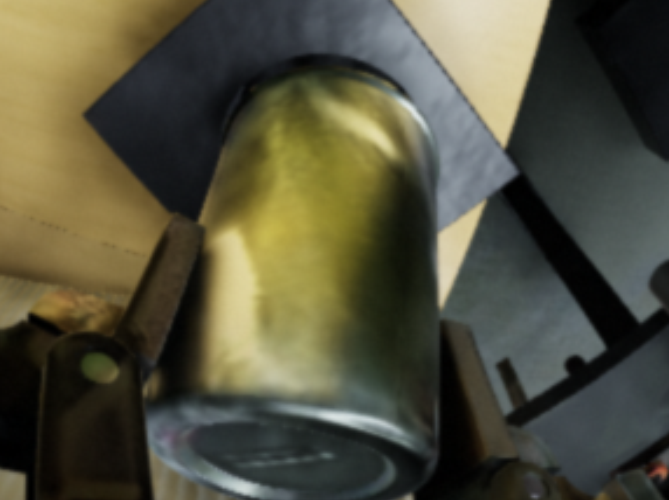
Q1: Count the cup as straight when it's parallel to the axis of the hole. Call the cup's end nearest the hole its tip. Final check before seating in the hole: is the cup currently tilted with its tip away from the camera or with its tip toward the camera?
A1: It is tilted with its tip 10° toward the camera.
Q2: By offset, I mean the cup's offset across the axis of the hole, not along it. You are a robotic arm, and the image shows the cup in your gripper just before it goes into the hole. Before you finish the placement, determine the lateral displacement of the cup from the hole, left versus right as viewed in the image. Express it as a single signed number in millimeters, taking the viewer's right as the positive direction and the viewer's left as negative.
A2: +1 mm
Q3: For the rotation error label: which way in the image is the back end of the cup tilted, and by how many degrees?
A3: Left, 4°
